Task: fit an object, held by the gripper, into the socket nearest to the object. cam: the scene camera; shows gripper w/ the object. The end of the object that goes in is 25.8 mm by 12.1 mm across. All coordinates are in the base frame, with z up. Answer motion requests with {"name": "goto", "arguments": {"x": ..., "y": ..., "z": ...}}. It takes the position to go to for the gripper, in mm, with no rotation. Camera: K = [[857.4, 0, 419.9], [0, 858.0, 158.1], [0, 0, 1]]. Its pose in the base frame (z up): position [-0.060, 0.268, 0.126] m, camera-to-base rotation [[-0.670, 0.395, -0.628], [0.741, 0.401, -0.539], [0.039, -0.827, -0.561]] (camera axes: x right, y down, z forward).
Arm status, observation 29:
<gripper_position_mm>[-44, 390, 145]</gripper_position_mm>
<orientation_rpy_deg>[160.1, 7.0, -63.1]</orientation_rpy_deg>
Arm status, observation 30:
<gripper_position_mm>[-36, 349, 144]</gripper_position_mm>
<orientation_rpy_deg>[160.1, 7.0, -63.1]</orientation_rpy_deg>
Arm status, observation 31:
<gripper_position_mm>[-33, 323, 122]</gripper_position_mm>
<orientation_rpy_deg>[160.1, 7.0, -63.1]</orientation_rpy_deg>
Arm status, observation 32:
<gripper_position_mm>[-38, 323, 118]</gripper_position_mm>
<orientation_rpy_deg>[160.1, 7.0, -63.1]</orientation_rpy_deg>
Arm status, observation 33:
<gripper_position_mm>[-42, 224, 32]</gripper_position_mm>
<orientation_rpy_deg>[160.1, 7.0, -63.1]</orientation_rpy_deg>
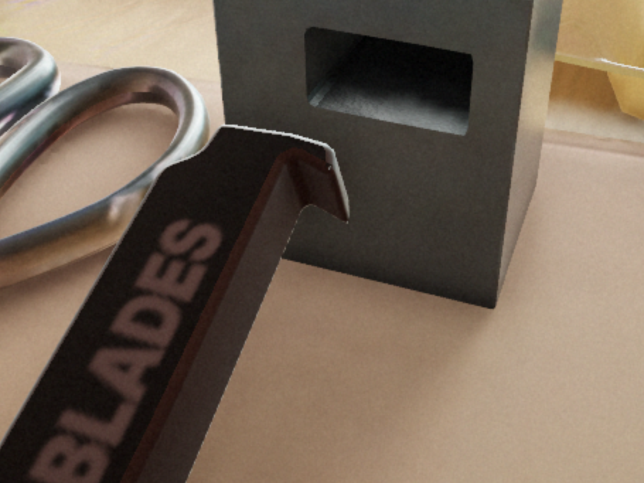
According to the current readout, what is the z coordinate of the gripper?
32 mm
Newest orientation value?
[160.1, 7.0, -63.1]
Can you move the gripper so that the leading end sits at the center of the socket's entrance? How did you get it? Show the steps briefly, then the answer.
Now at [-42, 224, 32]
Move by [-26, -2, 2]
x: -42 - 26 = -68
y: 224 - 2 = 222
z: 32 + 2 = 34
Final answer: {"name": "goto", "arguments": {"x": -68, "y": 222, "z": 34}}
